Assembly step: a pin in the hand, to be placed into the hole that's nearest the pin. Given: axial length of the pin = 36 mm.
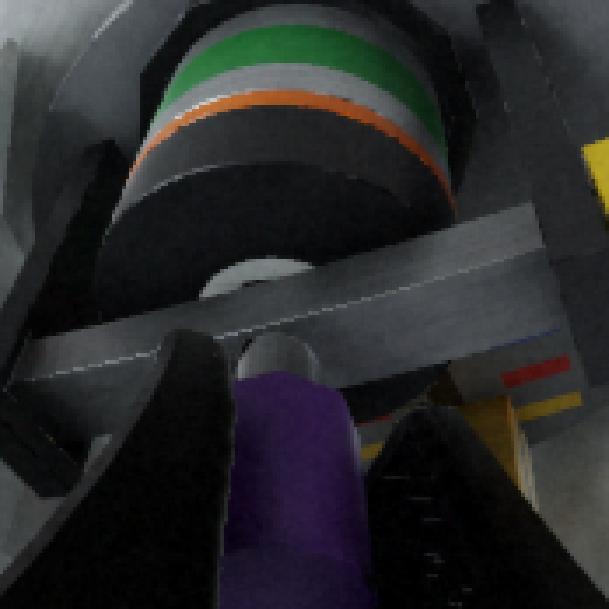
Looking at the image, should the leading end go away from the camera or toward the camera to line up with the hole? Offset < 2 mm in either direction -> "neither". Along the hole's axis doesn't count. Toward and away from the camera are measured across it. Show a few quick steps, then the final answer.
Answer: Leading end at (276, 350), hole at (274, 367)
Gap along the axis ≈ 3.8 mm
Pushed straight in, it lands at (279, 327)
Its miss has a component of 39.4 px toward the camera
Scale that way ≈ 5.44 px/mm
Offset = 39.4 / 5.44 = 7.2 mm
=> Away
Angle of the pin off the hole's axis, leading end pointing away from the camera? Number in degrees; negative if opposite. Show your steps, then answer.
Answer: If it were straight, the pin would be seen about 47° from end-on
It's seen about 38° from end-on
Its tail end leans 47 - 38 = 9° toward the camera, so its leading end points away from the camera
=> 9
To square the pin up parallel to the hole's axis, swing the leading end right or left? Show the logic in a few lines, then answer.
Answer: Leading end at (276, 350)
30 mm back along its center line: (274, 550)
If it were straight, that would be at (247, 576)
The difference has a component of 22.9 px right
At about 11.15 px/mm, that's 22.9 / 11.15 = 2.1 mm
Its tail end leans asin(2.1 / 30) = 4° that way, so its leading end points left
=> Right
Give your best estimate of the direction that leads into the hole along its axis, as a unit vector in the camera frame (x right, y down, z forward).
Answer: [0.05, -0.48, 0.88]
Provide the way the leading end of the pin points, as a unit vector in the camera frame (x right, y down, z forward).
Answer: [-0.04, -0.33, 0.94]
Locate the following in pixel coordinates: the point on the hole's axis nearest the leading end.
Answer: (271, 389)
